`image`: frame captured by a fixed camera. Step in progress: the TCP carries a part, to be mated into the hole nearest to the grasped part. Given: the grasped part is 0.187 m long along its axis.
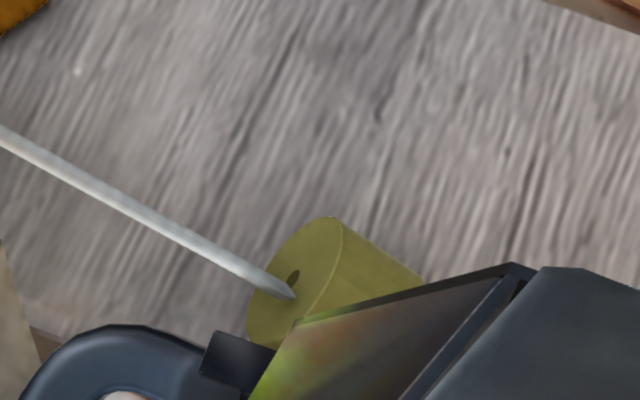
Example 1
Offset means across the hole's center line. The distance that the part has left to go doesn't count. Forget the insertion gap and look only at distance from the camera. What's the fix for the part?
Move it away from the camera.
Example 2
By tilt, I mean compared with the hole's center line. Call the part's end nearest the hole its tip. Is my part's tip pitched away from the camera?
No.
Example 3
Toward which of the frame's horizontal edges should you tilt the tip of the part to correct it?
Toward the bottom edge
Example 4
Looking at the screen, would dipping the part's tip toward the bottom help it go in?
Yes
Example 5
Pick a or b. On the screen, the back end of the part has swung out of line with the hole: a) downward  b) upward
a
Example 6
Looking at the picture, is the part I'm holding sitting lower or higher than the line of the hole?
lower
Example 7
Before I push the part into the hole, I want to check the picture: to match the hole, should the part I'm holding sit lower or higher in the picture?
higher
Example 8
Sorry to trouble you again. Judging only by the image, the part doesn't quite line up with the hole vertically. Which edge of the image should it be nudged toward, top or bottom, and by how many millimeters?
Top, 3.9 mm
